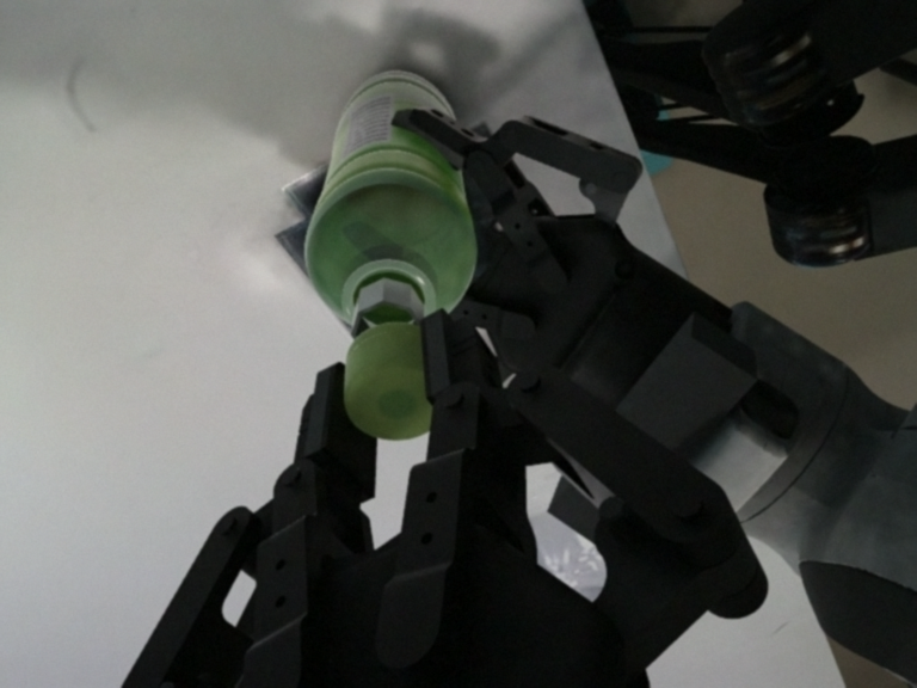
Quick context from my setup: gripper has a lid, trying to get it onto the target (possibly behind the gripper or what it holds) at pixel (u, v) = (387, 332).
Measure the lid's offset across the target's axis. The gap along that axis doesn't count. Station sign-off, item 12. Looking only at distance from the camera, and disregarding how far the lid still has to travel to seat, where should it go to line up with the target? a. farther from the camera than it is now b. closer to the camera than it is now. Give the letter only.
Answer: a
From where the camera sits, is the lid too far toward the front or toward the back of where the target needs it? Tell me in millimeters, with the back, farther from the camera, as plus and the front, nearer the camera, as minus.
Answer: -7 mm
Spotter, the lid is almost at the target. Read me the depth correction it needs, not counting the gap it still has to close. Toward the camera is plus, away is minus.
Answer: -7 mm
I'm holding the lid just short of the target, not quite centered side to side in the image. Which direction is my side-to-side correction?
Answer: Leftward.
